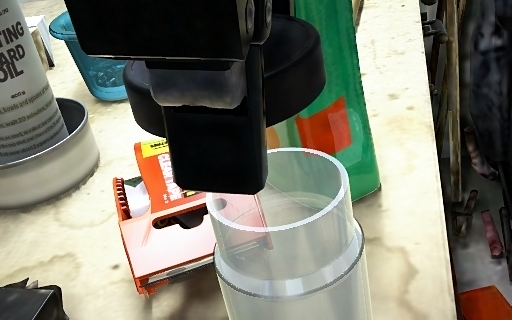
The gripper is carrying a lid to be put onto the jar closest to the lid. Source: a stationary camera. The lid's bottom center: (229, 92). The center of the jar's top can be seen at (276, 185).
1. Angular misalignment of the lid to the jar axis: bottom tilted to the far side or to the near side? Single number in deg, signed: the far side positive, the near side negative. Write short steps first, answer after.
If it were straight, the lid would be seen about 65° from end-on
It's seen about 66° from end-on
Its top leans 66 - 65 = 1° to the far side, so its bottom points to the near side
Answer: -1

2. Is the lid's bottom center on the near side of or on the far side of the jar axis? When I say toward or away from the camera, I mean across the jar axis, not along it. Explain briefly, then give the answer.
Bottom at (229, 92), jar at (276, 185)
Gap along the axis ≈ 30.9 mm
Pushed straight on, it lands at (250, 188)
Its miss has a component of 3.0 px to the far side
Scale that way ≈ 1.96 px/mm
Offset = 3.0 / 1.96 = 1.5 mm
Answer: far side

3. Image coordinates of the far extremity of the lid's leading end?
(223, 57)

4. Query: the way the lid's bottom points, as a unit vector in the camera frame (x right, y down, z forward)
[0.18, 0.84, 0.51]

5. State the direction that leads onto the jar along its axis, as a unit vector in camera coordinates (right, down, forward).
[0.17, 0.84, 0.52]

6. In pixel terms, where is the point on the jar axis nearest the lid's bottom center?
(257, 88)
